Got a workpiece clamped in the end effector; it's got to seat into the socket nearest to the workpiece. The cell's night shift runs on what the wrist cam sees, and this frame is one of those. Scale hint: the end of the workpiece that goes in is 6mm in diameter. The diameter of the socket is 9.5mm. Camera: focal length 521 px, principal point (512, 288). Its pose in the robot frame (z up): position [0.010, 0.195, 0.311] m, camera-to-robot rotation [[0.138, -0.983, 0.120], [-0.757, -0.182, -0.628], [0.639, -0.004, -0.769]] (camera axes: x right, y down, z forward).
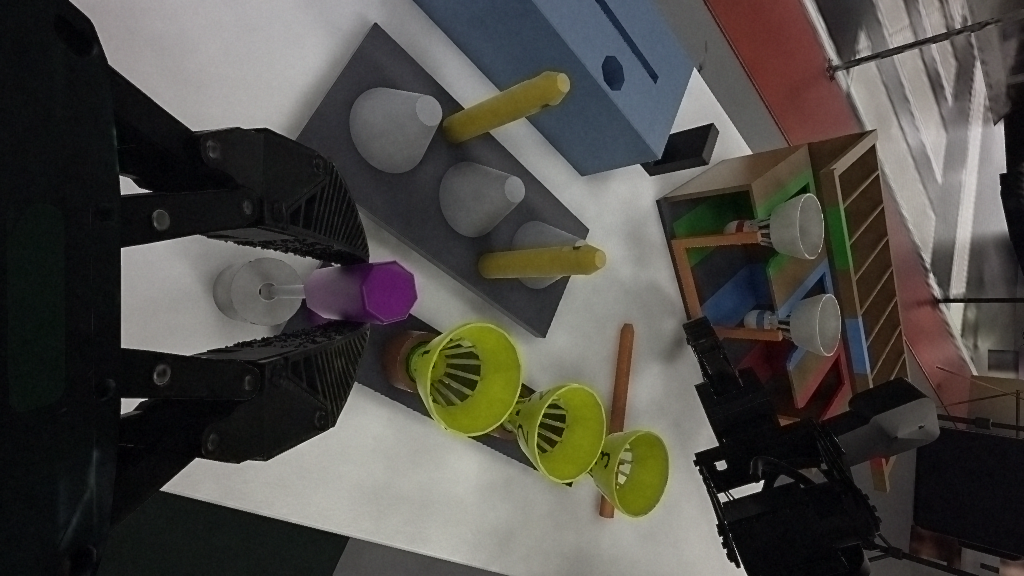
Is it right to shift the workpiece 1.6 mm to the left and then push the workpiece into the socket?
Yes. It's already straight, so go ahead.
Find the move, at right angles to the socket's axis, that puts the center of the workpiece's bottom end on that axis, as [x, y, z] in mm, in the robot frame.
[-0.3, 1.5, 0.0]
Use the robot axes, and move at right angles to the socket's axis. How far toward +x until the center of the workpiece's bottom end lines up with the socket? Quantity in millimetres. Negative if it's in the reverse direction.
-0.3
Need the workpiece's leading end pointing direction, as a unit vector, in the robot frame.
[0.00, -0.01, -1.00]
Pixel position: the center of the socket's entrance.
(268, 291)
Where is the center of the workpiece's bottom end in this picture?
(273, 291)
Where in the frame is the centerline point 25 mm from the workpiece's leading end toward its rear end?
(287, 291)
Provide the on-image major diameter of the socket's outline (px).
19
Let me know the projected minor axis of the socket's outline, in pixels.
17
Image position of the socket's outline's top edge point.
(268, 282)
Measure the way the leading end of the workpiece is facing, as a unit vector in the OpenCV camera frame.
[-0.63, 0.00, 0.78]
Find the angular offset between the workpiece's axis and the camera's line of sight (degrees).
14.5
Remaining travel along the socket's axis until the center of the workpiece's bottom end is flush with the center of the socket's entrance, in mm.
Hard to tell from nearly end-on: about 0 to 8 mm. A side view would settle it.
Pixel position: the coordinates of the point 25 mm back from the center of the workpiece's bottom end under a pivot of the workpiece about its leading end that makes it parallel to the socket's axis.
(288, 291)
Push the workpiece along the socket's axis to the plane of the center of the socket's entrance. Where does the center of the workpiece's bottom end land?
(271, 291)
